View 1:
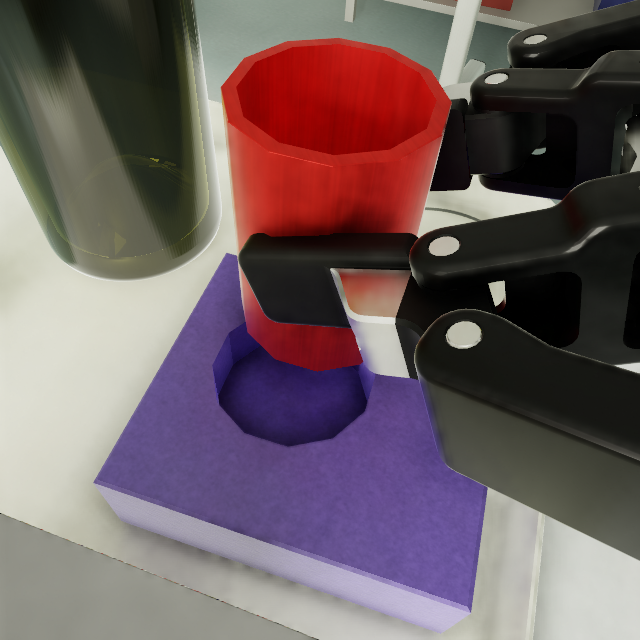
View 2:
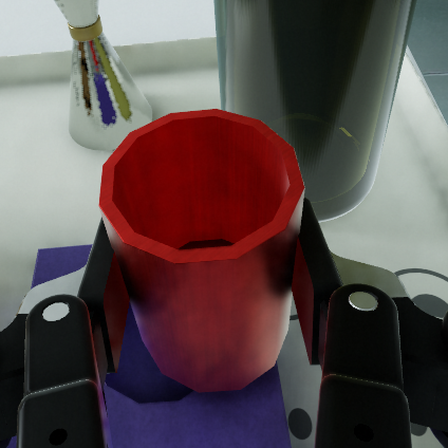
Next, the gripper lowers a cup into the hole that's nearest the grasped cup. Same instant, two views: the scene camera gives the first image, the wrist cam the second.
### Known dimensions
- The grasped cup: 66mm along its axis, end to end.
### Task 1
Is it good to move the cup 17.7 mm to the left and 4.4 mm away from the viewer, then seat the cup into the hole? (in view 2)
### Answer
Yes. It's already straight, so go ahead.
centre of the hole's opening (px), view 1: x=293, y=370
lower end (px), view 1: x=320, y=305
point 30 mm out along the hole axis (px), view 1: x=295, y=304
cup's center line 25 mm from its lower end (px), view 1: x=325, y=243
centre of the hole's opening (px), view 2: x=158, y=329
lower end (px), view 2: x=213, y=317
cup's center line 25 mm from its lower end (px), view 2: x=208, y=274
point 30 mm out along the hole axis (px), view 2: x=144, y=281
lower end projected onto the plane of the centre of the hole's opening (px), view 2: x=214, y=330
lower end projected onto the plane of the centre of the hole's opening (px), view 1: x=319, y=323
